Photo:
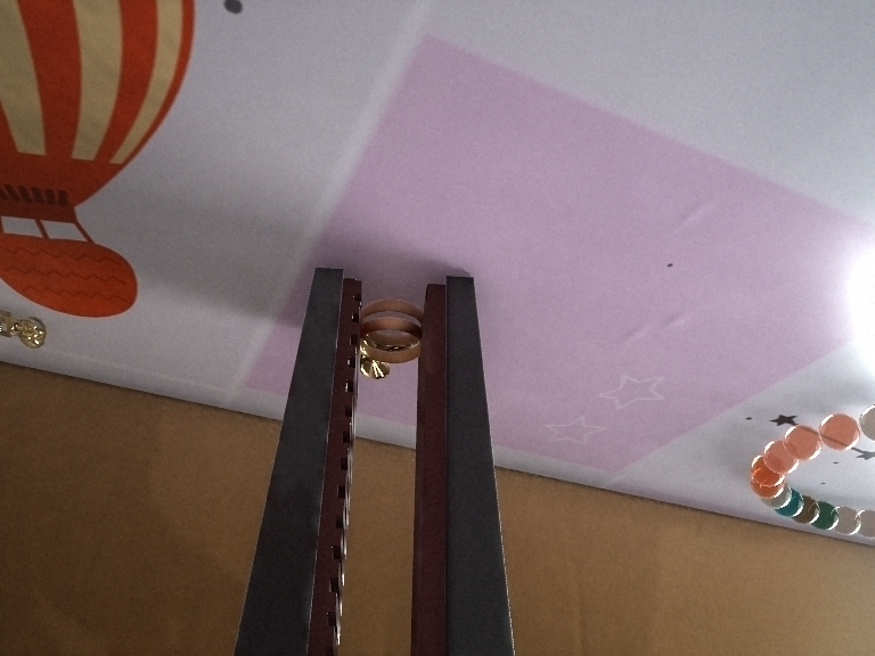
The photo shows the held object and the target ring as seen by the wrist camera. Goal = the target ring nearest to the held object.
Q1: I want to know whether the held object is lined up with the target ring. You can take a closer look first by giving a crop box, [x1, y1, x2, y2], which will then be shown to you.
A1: [340, 230, 500, 390]
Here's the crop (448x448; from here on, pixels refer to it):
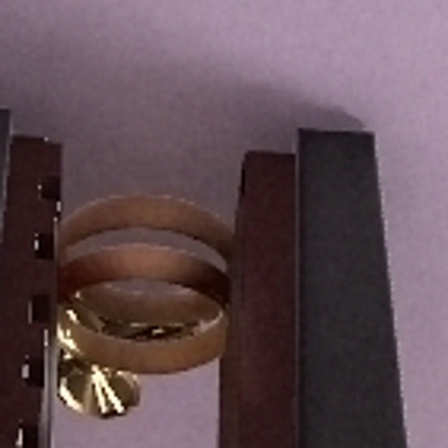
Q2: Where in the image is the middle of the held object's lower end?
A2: [138, 296]
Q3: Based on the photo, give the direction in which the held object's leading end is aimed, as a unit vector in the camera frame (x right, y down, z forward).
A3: [0.01, -0.84, 0.54]
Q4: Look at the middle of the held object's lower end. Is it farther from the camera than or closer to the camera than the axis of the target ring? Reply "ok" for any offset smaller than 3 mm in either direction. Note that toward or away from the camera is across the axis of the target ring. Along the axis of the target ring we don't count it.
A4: ok
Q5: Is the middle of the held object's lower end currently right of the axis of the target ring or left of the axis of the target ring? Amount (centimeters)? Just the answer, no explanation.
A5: 0.08 cm left
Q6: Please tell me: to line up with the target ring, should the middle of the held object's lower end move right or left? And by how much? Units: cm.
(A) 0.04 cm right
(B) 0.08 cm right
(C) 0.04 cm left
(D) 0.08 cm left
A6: B
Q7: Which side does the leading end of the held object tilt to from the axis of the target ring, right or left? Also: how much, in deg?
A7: 1.4 degrees left
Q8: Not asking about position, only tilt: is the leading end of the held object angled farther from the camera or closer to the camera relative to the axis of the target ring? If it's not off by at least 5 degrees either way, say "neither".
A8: neither
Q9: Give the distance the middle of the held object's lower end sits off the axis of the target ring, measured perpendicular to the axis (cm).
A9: 0.08
